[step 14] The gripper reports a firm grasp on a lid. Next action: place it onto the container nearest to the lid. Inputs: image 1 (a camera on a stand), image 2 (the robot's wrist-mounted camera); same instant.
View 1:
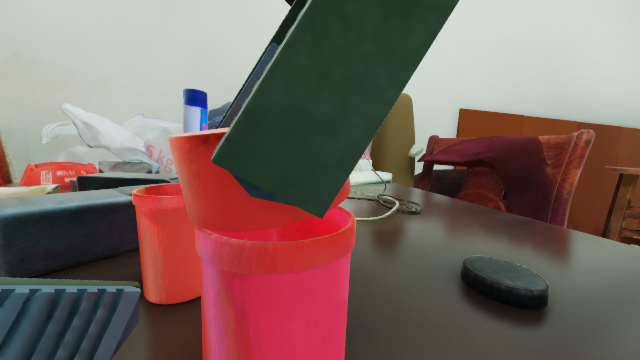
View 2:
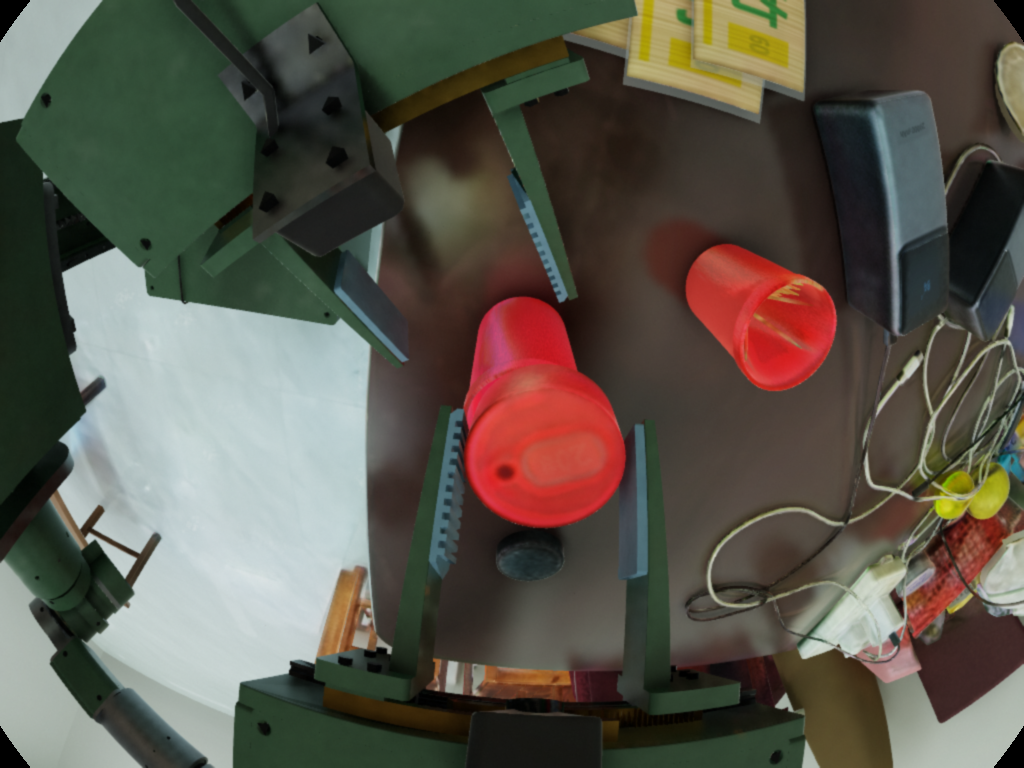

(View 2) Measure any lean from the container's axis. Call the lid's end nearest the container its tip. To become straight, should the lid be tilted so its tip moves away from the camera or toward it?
It should be tilted so its tip moves toward the camera.

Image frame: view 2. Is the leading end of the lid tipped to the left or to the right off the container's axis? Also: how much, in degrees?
right, 3°

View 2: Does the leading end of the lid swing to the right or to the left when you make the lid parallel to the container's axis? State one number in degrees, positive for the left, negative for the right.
3
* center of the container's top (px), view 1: (280, 213)
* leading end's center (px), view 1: (274, 193)
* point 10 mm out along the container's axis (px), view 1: (280, 182)
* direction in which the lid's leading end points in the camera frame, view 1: [0.10, 0.95, 0.28]
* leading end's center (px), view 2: (544, 433)
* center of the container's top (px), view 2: (527, 425)
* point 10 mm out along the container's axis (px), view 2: (528, 442)
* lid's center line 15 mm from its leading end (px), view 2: (544, 453)
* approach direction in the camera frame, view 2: [0.00, -0.51, 0.86]
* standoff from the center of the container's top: 5.4 mm
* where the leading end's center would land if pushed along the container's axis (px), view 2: (543, 424)
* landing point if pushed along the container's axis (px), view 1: (273, 208)

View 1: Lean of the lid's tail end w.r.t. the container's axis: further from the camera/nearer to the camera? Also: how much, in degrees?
nearer, 7°

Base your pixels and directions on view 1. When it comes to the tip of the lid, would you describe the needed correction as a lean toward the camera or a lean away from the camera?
Toward

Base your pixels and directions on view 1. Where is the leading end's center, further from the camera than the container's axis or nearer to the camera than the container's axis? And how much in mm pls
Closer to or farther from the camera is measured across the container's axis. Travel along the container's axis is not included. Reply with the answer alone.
further, 5.5 mm
